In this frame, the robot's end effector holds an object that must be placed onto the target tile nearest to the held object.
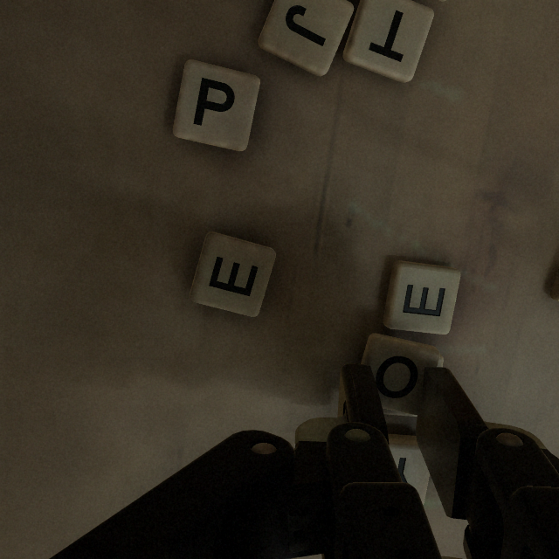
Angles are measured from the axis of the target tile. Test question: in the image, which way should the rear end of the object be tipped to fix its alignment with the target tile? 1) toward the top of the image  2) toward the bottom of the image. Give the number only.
1

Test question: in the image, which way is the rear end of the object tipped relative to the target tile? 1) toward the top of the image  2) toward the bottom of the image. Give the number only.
2

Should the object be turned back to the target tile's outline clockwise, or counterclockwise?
counterclockwise

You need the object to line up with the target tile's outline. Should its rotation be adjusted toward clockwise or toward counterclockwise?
It should be adjusted toward counterclockwise.

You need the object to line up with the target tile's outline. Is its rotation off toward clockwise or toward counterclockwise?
It's off toward clockwise.

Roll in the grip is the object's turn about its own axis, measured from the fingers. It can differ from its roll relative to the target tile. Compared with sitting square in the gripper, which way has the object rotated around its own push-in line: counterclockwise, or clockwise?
It has rotated clockwise, by 11.4 degrees.

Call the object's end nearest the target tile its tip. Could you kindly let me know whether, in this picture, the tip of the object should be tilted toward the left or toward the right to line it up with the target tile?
The tip should be tilted toward the left.

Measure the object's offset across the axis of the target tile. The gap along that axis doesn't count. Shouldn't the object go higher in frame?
No

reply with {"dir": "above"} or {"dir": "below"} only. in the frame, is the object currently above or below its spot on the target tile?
{"dir": "above"}

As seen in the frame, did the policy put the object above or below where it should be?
Above

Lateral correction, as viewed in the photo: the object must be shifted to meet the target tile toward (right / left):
Right

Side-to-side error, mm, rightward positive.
-6.9 mm

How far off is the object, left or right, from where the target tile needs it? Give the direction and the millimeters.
6.9 mm left
